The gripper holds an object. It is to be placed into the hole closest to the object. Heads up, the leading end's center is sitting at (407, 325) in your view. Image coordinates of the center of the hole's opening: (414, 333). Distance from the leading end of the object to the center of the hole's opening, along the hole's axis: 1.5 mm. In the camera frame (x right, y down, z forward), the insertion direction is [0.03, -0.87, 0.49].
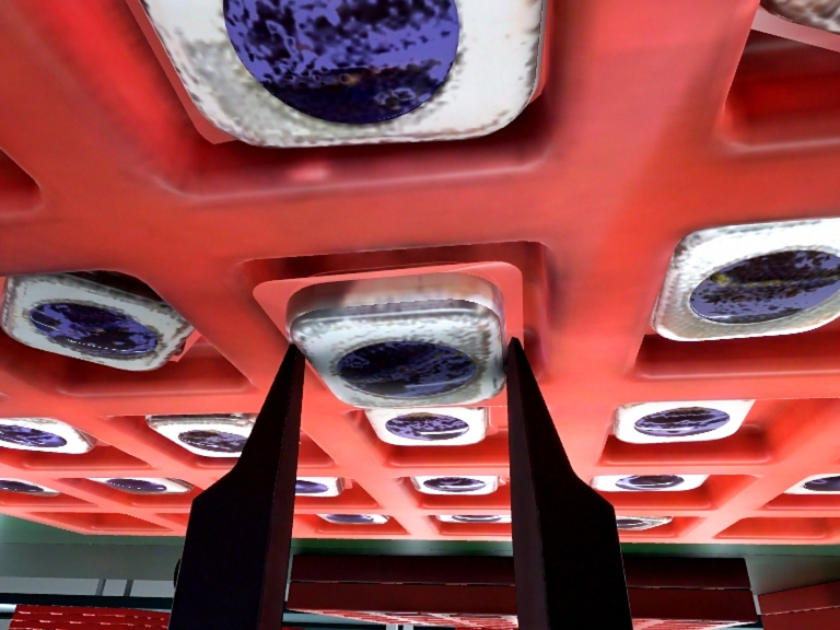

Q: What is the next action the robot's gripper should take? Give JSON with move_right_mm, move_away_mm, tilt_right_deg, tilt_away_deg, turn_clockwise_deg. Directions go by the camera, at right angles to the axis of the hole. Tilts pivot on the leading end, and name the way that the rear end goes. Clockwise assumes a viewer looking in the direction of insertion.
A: {"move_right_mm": 1.6, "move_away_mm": 6.1, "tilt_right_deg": -2, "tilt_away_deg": 0, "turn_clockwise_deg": 0}
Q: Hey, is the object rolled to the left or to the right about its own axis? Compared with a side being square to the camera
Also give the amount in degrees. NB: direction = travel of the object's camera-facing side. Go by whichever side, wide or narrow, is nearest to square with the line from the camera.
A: Left, 10.5°
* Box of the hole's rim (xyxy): [222, 239, 562, 390]
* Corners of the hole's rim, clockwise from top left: (222, 263), (562, 239), (552, 382), (324, 390)
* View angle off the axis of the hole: 62.6°
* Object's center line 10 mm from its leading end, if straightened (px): (405, 372)
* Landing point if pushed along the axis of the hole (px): (407, 318)
